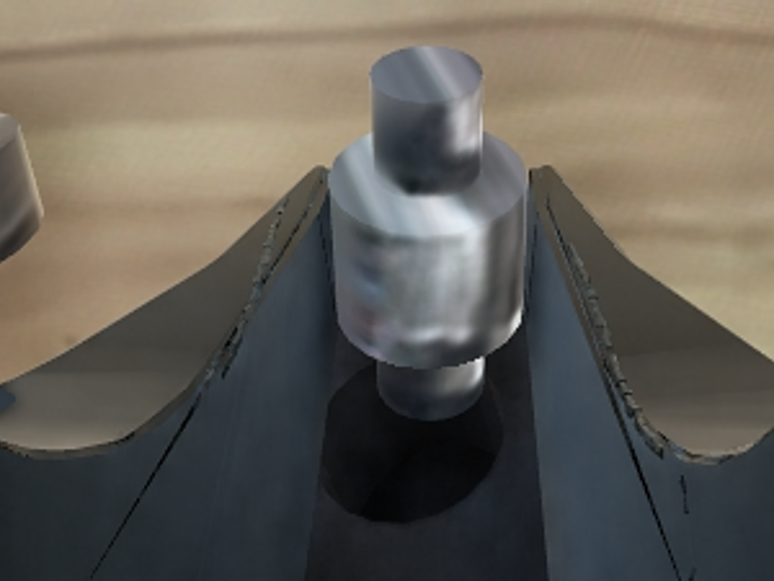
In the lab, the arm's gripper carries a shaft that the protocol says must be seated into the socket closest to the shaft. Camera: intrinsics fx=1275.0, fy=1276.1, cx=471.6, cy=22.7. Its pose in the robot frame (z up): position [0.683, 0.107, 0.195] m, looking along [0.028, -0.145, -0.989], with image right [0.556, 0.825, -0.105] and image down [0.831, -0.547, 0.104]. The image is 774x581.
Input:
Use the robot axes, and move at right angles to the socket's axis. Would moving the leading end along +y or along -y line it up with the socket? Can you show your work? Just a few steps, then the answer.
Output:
Move right ≈ -4.6 mm, along [0.23, 0.93, -0.27]
Move farther from the camera ≈ -2.3 mm, along [-0.61, -0.08, -0.79]
y: -4.6 × 0.93 + -2.3 × -0.08 = -4.1 mm
So: -y

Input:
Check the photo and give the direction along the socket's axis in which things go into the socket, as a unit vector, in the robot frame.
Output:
[0.76, -0.35, -0.55]

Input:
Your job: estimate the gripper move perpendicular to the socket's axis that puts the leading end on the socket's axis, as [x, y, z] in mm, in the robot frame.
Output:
[0.3, -4.1, 3.1]

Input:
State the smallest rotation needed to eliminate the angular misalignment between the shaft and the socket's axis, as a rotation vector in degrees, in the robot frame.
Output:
[10, 7, 9]

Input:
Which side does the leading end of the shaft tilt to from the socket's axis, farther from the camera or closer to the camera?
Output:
Closer

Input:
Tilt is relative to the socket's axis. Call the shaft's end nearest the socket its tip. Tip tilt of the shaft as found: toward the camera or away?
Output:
As found, the tip is tilted 7° toward the camera.

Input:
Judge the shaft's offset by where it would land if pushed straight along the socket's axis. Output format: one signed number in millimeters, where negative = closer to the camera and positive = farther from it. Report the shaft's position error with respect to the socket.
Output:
2.3

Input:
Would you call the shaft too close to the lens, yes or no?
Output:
No

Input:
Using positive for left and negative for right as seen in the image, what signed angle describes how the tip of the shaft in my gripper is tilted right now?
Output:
14°

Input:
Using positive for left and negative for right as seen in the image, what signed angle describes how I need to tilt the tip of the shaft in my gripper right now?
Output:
-14°

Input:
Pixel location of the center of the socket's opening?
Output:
[408, 431]

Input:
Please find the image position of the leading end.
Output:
[430, 381]

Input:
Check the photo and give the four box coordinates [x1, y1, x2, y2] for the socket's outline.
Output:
[313, 350, 503, 522]

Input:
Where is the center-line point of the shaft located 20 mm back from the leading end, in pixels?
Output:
[428, 248]

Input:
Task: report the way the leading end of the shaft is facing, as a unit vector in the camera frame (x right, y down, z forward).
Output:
[0.00, 0.88, 0.47]

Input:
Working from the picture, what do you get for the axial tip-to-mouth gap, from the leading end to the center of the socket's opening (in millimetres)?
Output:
4.5

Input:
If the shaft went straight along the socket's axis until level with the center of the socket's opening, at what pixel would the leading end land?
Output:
[438, 402]
